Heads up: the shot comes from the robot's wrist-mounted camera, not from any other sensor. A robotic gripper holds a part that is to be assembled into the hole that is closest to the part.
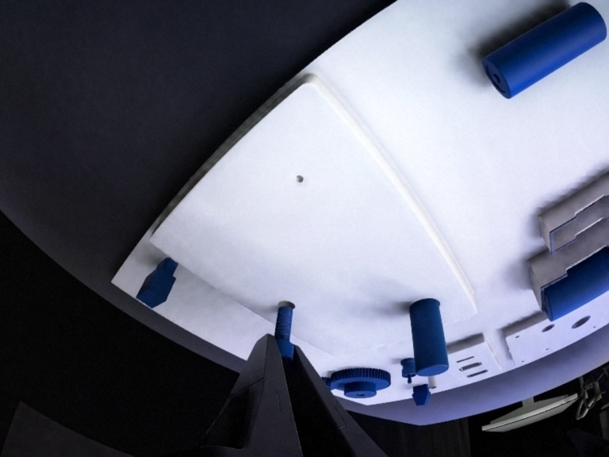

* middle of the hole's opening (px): x=286, y=305
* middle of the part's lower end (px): x=285, y=310
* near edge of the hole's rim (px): x=287, y=301
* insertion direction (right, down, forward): [0.11, -0.68, 0.73]
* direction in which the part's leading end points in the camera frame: [0.07, -0.67, 0.74]
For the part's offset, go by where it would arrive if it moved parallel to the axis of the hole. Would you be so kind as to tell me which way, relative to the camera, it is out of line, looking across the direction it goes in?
Away from the camera
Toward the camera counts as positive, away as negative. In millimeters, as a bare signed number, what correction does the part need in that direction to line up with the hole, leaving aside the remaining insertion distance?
4
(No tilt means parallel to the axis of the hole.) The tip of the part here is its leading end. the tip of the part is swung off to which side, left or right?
left
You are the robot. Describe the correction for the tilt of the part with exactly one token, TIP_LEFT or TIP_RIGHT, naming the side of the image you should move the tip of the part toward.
TIP_RIGHT
